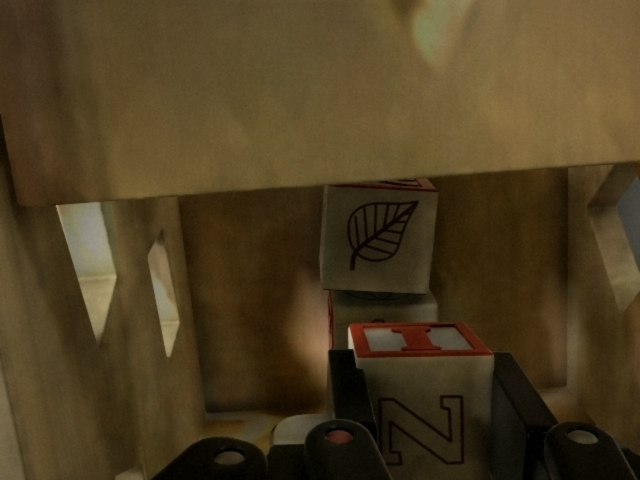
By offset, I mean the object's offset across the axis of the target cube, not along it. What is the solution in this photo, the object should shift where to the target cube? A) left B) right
A

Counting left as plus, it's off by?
-3.6 mm

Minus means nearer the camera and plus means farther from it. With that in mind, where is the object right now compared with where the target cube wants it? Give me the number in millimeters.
-2.0 mm

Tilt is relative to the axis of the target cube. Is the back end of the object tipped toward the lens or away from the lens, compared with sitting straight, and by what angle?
Toward the lens, 7°

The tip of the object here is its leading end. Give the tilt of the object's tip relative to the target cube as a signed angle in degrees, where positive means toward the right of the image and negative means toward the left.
-2°

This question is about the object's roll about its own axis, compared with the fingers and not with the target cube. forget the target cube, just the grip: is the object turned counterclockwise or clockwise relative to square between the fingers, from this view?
counterclockwise

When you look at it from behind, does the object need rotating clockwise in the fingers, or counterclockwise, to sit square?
clockwise
